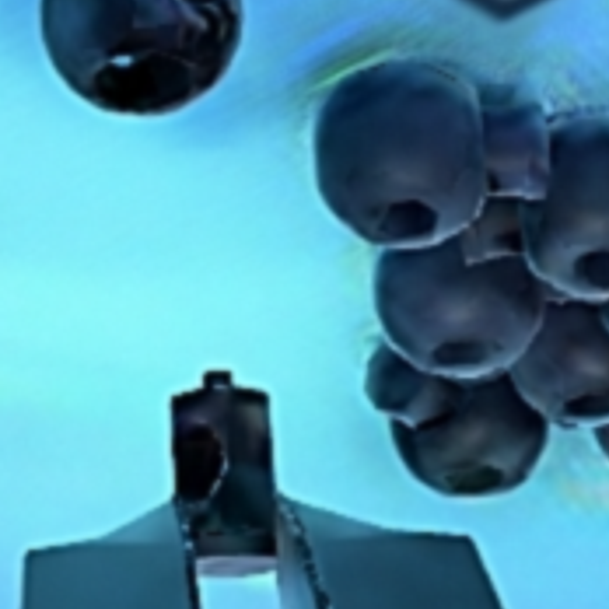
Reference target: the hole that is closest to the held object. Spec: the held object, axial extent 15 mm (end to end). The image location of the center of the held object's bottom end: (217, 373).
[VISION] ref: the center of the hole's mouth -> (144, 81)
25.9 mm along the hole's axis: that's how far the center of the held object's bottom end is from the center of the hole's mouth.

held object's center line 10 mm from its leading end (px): (225, 498)
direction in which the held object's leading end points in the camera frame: [-0.03, -0.87, 0.49]
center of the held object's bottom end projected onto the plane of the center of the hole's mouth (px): (198, 100)
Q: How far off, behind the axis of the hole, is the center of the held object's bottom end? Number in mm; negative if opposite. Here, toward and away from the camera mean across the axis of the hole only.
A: 4
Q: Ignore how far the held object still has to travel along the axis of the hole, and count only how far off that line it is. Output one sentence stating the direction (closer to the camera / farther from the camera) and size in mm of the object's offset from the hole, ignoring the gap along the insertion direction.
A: The object is 4 mm farther from the camera.
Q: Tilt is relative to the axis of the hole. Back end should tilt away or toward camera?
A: toward
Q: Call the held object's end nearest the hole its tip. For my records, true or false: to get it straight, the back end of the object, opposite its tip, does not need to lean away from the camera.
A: True
